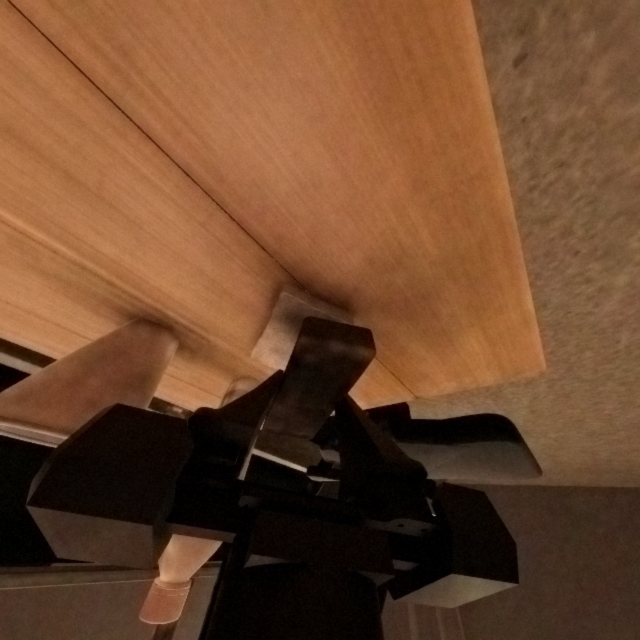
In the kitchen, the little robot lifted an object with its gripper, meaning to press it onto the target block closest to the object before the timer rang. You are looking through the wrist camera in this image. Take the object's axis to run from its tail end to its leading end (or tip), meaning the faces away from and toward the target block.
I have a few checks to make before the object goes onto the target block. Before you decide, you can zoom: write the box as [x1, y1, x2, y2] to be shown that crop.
[160, 240, 450, 530]
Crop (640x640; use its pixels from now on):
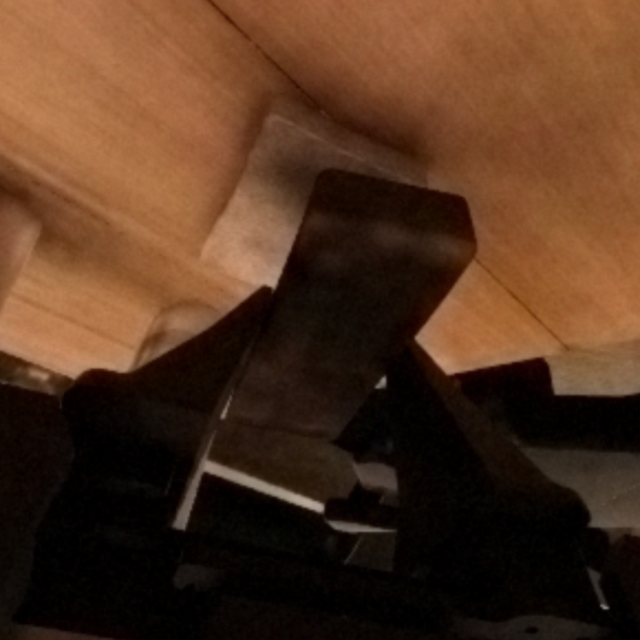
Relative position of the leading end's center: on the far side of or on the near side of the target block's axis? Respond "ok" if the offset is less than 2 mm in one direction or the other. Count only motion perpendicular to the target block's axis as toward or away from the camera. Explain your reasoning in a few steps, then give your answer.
Leading end at (334,298), target block at (295,234)
Gap along the axis ≈ 31.7 mm
Pushed straight on, it lands at (344,236)
Its miss has a component of 7.9 px to the near side
Scale that way ≈ 1.32 px/mm
Offset = 7.9 / 1.32 = 6.0 mm
Final answer: Near side
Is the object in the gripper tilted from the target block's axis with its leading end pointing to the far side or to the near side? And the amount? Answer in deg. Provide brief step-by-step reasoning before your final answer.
If it were straight, the object would be seen about 61° from end-on
It's seen about 49° from end-on
Its tail end leans 61 - 49 = 12° to the near side, so its leading end points to the far side
Final answer: Far side, 12°
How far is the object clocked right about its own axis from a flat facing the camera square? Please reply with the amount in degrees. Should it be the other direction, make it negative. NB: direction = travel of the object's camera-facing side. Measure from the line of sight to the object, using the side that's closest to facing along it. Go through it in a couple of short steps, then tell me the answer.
Across its leading end, its midline runs from (275,280) to (391,315)
Square to the camera, that would run from (273,291) to (395,305)
So it's rolled about 14° right
Final answer: 14
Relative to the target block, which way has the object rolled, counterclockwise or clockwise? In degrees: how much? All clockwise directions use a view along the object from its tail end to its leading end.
Counterclockwise, 8°
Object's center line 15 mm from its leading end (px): (330,329)
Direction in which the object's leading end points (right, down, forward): [0.06, -0.54, 0.84]
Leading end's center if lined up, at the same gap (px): (279,295)
